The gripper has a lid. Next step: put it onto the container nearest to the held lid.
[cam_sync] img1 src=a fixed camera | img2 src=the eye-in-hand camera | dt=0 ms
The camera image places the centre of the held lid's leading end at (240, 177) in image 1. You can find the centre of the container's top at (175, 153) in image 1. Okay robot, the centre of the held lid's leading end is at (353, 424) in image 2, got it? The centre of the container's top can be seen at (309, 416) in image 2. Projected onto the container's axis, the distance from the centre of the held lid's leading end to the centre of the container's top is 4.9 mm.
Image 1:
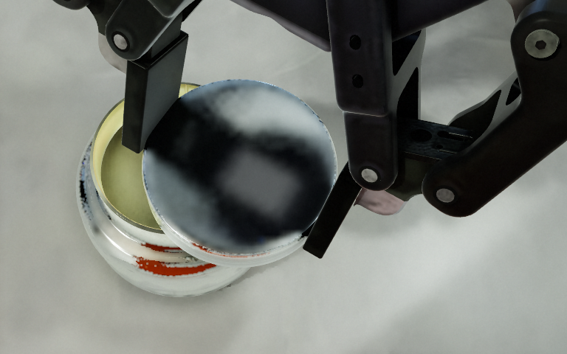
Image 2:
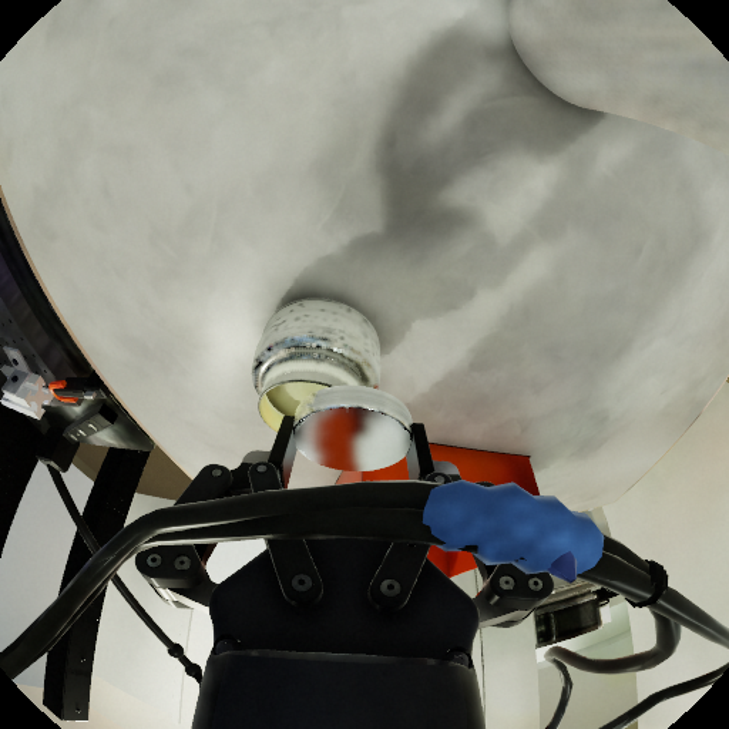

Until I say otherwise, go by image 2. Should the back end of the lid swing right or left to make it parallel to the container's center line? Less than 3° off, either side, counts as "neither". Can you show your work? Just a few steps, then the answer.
Leading end at (353, 424)
10 mm back along its center line: (352, 439)
If it were straight, that would be at (352, 439)
The difference has a component of 0.2 px left
At about 1.92 px/mm, that's 0.2 / 1.92 = 0.1 mm
Its back end leans asin(0.1 / 10) = 1° that way, so its leading end points right
Answer: neither
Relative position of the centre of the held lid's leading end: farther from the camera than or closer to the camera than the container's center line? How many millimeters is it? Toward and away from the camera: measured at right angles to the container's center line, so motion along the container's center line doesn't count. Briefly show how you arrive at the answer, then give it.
Image 2: leading end at (353, 424), container at (309, 416)
Image 1: leading end at (240, 177), container at (175, 153)
Let g be the gap along the axis, d the offset away from image 2's camera, and s the offset to the right in image 2
s ≈ 24.5 mm
In image 2 it looks 0.3 mm out along the axis: 0.81 g + 0.58 d - 0.05 s = 0.3
In image 1 it looks -11.3 mm out along the axis: 0.41 g - 0.63 d - 0.65 s = -11.3
Solving: g = 4.9 mm, d = -4.2 mm
Answer: 4.2 mm closer
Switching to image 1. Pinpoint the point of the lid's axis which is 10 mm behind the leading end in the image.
(241, 165)
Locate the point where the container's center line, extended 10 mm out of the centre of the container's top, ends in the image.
(173, 141)
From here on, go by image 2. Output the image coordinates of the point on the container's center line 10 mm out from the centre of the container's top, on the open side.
(306, 431)
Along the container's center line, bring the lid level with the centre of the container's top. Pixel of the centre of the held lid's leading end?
(353, 416)
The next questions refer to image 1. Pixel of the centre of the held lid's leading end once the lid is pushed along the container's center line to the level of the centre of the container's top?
(239, 182)
